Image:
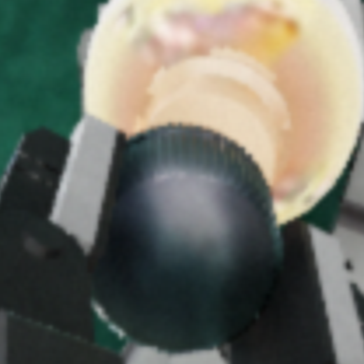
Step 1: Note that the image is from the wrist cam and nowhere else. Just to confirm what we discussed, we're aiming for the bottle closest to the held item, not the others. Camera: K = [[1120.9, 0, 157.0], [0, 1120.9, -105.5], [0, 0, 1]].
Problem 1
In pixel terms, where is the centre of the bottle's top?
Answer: [206, 161]
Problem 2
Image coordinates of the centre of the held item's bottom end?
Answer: [178, 215]
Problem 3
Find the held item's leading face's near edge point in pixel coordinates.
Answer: [201, 124]
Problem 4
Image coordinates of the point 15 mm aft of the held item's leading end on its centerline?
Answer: [181, 257]
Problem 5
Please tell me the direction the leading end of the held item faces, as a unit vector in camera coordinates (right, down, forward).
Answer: [-0.01, -0.12, 0.99]
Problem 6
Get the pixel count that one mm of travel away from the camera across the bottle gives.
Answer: 5.4
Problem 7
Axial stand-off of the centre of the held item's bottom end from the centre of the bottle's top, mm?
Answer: 27.4 mm
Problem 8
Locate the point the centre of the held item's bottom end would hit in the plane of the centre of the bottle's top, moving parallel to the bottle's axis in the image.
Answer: [193, 161]
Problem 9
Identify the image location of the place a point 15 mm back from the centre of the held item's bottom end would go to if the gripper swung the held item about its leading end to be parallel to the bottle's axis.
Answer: [167, 252]
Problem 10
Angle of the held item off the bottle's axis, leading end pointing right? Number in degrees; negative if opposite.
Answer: -8
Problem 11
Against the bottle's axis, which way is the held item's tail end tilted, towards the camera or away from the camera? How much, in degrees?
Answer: Away, 1°
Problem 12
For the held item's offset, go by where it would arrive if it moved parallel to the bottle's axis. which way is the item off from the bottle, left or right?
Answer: left
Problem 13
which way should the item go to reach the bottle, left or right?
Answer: right
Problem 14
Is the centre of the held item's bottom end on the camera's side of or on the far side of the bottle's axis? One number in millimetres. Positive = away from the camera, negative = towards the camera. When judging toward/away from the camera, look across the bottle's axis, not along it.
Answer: 0.6
